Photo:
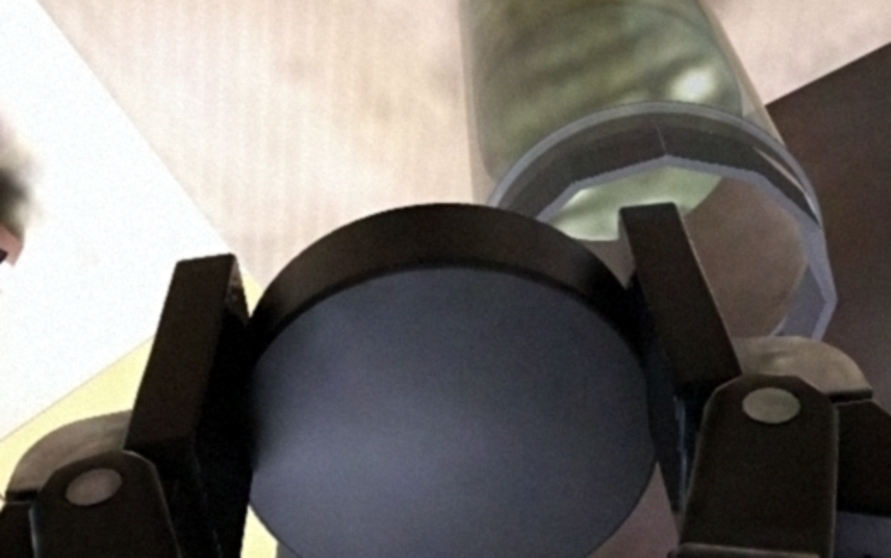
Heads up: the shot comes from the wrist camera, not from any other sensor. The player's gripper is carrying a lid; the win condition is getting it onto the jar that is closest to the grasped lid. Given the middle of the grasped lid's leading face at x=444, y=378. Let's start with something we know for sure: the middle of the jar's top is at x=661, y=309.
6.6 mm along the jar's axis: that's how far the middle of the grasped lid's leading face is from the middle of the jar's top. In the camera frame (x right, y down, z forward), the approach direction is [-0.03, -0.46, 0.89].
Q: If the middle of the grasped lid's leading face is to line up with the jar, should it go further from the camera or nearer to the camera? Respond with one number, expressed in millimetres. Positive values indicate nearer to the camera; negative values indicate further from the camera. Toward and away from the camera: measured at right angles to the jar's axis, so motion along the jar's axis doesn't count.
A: +0.5

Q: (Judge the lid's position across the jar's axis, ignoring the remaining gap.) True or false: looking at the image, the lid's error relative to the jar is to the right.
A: False

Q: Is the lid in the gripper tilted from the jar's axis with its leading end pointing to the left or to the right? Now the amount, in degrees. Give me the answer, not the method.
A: 0°

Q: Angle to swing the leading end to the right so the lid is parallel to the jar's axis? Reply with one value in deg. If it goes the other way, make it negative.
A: 0
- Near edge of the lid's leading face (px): x=407, y=204
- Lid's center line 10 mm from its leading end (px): x=446, y=431
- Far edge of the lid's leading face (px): x=475, y=529
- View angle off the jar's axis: 36°
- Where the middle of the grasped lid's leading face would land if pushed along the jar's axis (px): x=442, y=346
